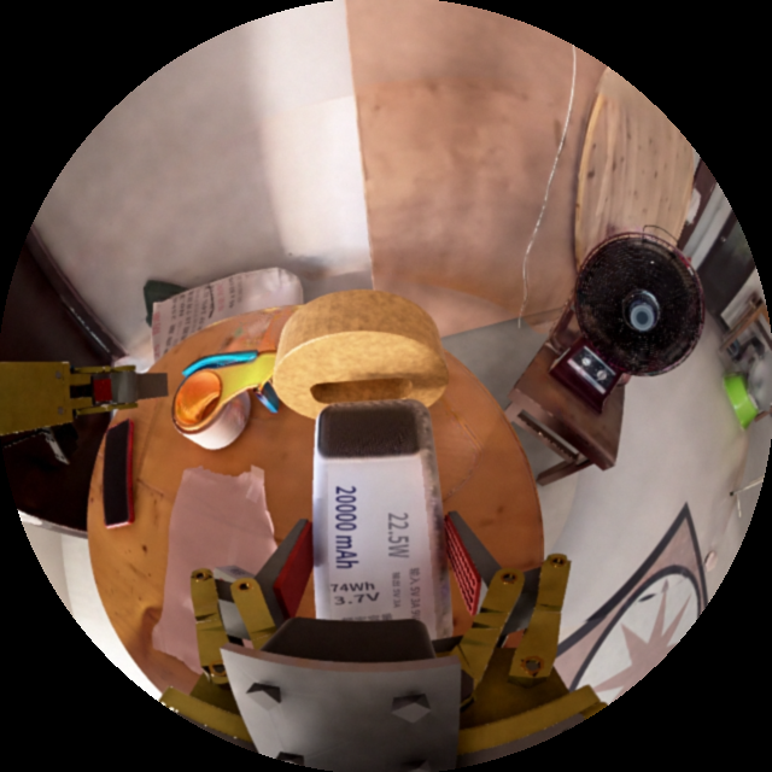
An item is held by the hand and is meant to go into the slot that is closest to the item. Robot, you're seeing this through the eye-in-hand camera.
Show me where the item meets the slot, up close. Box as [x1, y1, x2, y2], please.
[180, 290, 560, 670]
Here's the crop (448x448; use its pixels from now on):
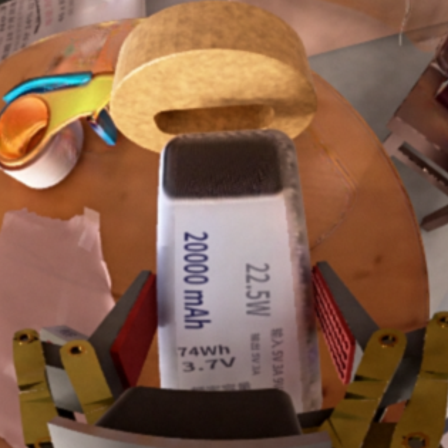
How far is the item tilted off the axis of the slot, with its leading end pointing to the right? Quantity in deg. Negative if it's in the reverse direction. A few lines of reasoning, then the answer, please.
Leading end at (227, 138)
50 mm back along its center line: (231, 228)
If it were straight, that would be at (233, 229)
The difference has a component of 1.3 px to the left
At about 2.05 px/mm, that's 1.3 / 2.05 = 0.6 mm
Its rear end leans asin(0.6 / 50) = 1° that way, so its leading end points to the right
Answer: 1
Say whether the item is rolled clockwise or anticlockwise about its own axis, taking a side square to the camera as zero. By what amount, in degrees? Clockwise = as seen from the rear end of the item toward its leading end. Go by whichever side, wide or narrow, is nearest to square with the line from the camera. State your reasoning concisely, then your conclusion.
Across its leading end, its midline runs from (176, 141) to (279, 135)
Square to the camera, that would run from (175, 140) to (279, 136)
So it's rolled about 2° anticlockwise
Answer: Anticlockwise, 2°
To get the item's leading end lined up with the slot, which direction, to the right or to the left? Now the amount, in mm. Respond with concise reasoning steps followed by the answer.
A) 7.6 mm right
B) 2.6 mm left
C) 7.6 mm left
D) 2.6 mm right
Leading end at (227, 138), slot at (213, 120)
Gap along the axis ≈ 17.6 mm
Pushed straight in, it lands at (226, 111)
Its miss has a component of 12.8 px to the right
Scale that way ≈ 1.69 px/mm
Offset = 12.8 / 1.69 = 7.6 mm
Answer: C
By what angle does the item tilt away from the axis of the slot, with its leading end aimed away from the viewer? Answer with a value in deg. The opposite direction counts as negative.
1
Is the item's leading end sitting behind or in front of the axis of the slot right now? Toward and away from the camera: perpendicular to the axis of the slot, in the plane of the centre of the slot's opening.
In front
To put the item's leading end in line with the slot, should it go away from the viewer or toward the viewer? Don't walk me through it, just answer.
Away
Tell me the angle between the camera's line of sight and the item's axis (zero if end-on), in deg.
63°
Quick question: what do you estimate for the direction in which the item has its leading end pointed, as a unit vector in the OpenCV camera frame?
[-0.06, -0.85, 0.52]
